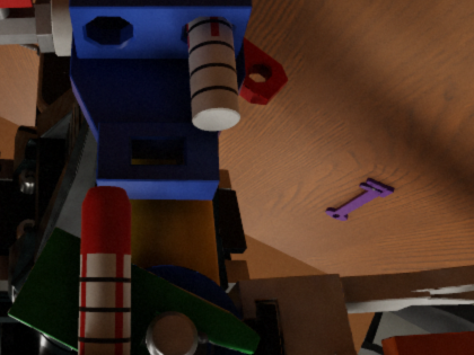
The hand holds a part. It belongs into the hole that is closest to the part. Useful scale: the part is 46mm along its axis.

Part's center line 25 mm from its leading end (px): [104, 330]
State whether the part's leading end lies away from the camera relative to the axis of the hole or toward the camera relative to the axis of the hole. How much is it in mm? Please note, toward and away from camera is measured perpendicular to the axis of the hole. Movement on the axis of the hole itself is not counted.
0 mm
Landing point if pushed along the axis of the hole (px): [109, 33]
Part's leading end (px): [106, 188]
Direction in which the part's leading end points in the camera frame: [0.01, -0.98, 0.19]
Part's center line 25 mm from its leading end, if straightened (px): [104, 329]
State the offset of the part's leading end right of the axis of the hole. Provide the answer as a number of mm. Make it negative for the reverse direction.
0
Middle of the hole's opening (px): [109, 32]
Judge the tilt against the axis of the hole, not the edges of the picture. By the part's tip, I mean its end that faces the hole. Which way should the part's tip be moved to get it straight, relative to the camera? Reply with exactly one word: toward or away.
away
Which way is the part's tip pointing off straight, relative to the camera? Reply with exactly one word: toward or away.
toward
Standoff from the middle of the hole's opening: 34 mm
